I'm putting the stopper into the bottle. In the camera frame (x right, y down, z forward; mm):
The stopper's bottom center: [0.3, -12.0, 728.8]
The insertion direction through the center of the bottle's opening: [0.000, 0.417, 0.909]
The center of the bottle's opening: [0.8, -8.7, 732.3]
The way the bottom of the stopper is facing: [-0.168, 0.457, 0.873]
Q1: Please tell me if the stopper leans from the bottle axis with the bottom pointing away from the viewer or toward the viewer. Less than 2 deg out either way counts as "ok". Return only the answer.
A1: toward
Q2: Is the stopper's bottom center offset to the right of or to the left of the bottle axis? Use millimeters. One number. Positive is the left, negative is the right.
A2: 0.5
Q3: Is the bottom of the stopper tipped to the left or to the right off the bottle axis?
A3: left
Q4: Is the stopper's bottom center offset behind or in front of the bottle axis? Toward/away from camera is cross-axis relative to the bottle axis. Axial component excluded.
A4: behind
